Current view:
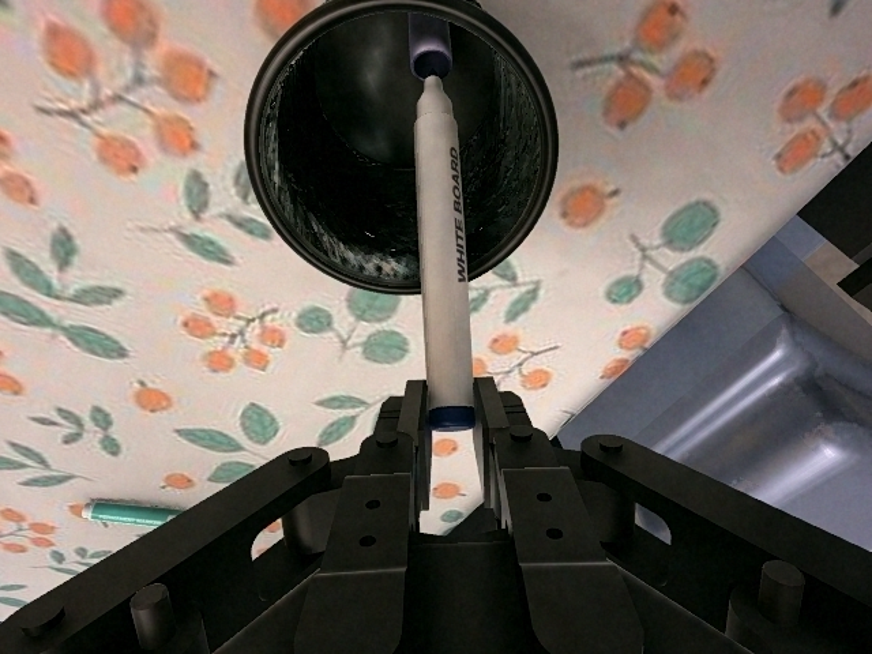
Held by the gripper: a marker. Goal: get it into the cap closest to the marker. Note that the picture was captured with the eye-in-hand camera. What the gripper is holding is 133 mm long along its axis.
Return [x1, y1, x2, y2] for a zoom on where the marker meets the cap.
[380, 10, 520, 150]
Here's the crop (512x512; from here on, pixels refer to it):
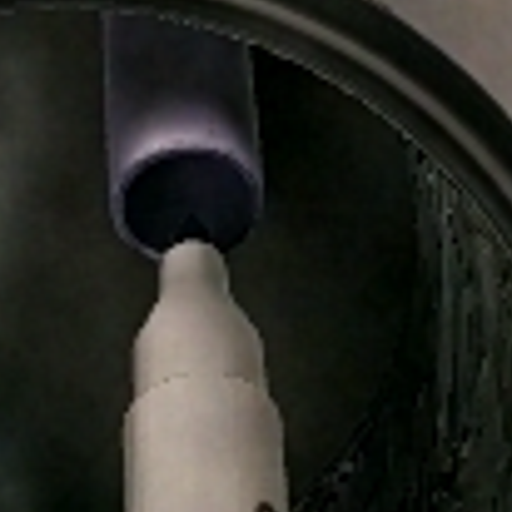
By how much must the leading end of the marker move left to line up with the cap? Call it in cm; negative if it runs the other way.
+0.01
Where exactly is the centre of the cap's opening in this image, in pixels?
(187, 206)
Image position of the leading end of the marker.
(190, 219)
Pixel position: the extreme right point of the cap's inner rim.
(253, 200)
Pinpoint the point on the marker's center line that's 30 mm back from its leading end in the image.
(203, 462)
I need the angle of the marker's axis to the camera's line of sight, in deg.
44°
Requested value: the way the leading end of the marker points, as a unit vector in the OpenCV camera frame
[-0.05, -0.95, 0.32]
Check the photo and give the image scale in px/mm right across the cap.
9.7
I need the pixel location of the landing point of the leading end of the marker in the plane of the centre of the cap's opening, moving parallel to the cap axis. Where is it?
(188, 192)
